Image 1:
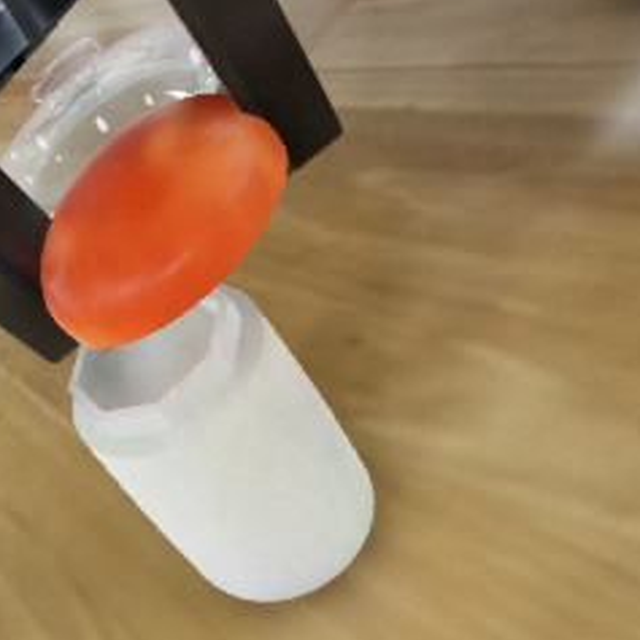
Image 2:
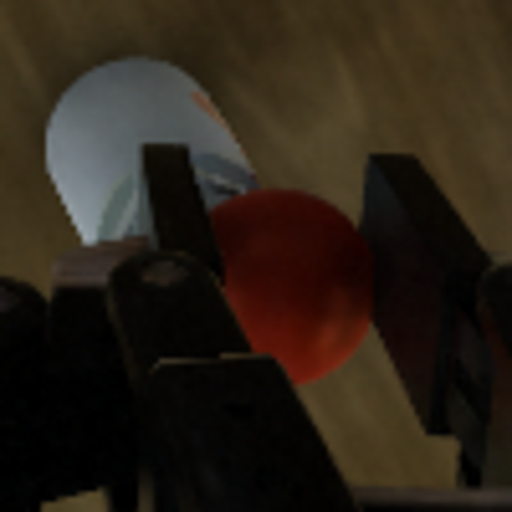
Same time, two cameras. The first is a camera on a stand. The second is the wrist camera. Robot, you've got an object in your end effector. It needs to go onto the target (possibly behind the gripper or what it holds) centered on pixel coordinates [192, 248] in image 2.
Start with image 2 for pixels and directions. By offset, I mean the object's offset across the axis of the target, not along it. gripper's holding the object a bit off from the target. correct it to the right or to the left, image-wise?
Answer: to the left

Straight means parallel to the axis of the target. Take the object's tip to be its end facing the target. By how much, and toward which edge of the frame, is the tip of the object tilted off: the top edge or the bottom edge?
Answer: 4° toward the bottom edge

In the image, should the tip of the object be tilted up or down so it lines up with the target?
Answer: up

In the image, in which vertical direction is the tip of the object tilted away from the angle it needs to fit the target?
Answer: Down

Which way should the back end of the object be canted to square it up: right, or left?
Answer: It should be canted right.

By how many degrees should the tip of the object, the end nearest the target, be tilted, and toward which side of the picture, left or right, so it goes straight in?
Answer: 8° to the left
